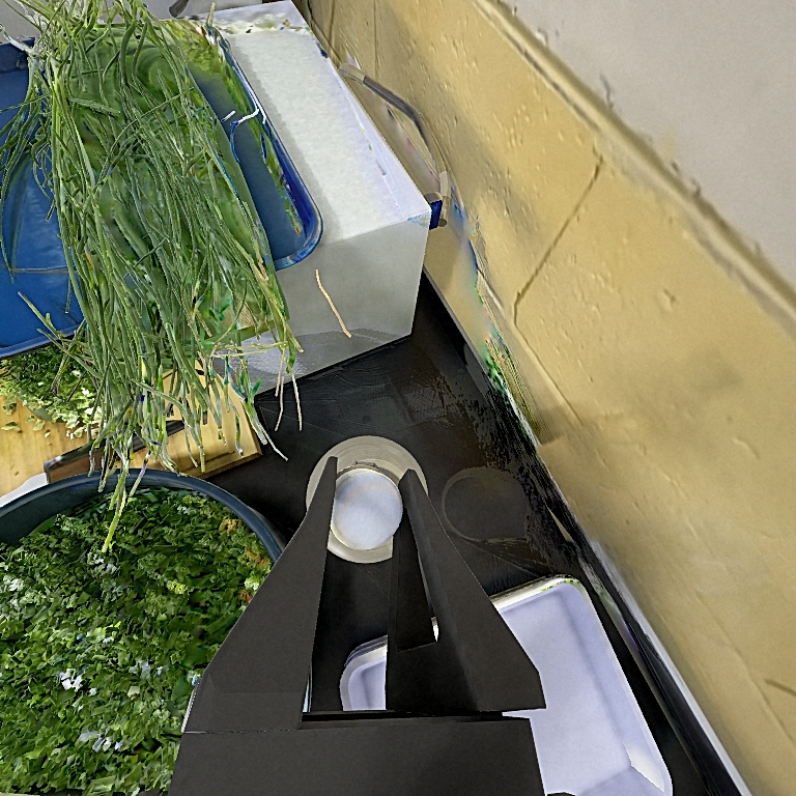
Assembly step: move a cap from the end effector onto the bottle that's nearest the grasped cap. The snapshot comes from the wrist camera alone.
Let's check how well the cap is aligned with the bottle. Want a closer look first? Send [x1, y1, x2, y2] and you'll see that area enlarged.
[270, 420, 430, 580]
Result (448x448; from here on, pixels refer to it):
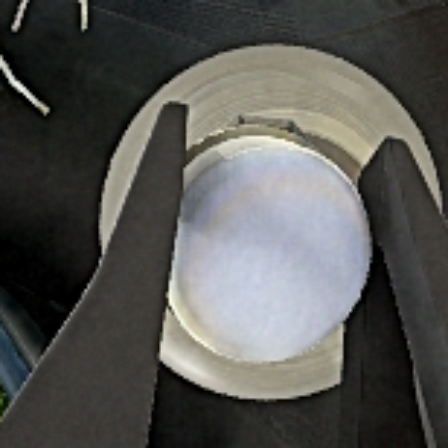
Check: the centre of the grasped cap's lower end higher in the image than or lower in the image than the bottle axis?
Lower
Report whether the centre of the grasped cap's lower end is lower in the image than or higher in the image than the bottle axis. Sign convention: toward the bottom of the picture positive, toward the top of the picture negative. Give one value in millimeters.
8.6
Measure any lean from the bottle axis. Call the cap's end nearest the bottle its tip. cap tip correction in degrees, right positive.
13
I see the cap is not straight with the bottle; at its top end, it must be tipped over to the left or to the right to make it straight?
It must be tipped to the left.
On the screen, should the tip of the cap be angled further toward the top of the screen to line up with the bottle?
No
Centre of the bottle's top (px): (257, 183)
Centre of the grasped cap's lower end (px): (250, 230)
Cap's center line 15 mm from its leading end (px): (267, 248)
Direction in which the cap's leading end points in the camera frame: [-0.27, 0.14, 0.95]
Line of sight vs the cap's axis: 13°
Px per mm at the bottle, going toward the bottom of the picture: 5.7
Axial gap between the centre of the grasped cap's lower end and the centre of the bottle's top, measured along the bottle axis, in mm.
Can't tell exactly from nearly end-on: roughly 12 to 30 mm. A side view would settle it.
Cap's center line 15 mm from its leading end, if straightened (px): (244, 226)
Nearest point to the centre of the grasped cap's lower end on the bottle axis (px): (252, 174)
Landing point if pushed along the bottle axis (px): (256, 234)
